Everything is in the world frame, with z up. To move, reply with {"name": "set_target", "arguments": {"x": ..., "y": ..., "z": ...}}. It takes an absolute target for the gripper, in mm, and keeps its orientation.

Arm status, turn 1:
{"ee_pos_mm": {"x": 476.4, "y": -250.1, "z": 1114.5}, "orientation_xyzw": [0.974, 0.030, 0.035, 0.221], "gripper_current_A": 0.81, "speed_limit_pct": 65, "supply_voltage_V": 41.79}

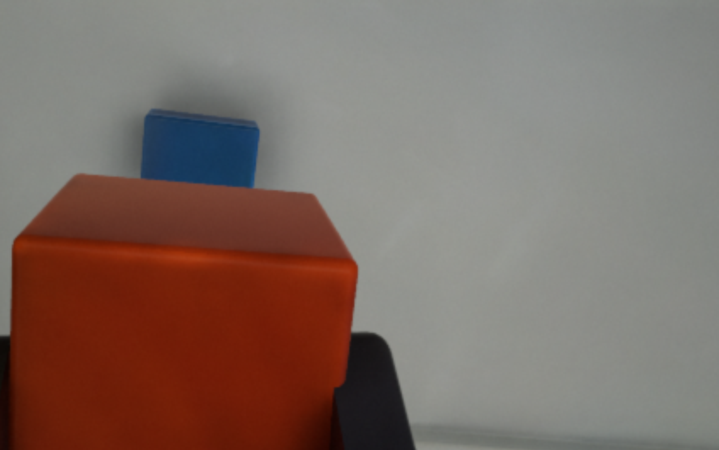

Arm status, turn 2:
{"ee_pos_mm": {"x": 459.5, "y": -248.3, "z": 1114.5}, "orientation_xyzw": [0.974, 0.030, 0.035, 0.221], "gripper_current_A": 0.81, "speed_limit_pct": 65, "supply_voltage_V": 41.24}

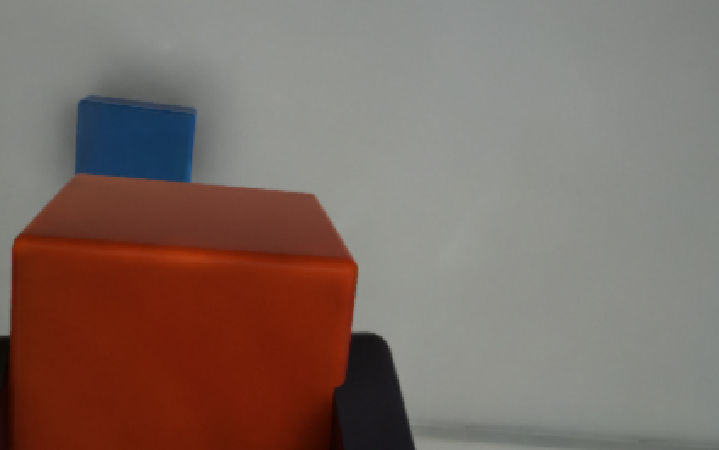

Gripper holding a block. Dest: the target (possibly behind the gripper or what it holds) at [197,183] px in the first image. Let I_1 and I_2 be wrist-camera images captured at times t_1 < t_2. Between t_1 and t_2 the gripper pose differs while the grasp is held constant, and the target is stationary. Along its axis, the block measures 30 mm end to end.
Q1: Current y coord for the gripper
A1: -248.3 mm
